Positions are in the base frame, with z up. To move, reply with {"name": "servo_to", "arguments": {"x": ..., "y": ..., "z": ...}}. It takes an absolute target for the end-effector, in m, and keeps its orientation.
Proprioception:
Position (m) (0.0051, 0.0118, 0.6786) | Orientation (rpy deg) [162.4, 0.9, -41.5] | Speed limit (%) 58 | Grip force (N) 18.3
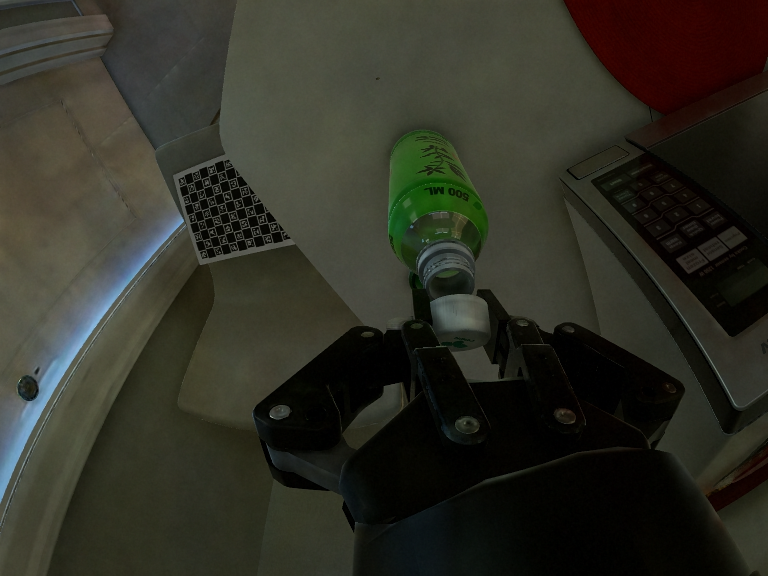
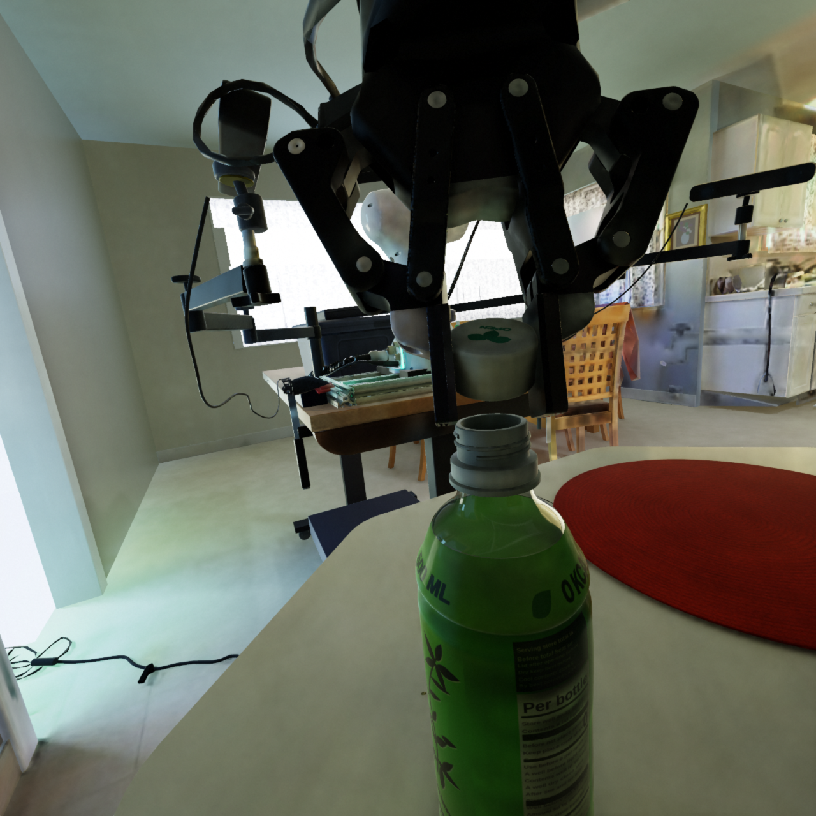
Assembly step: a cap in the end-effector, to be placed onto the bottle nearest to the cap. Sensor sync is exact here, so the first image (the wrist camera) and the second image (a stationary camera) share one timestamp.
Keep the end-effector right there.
{"name": "servo_to", "arguments": {"x": 0.0051, "y": 0.0118, "z": 0.6786}}

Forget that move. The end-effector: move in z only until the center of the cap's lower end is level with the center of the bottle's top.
{"name": "servo_to", "arguments": {"x": 0.0051, "y": 0.0118, "z": 0.6636}}

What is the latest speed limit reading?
58%
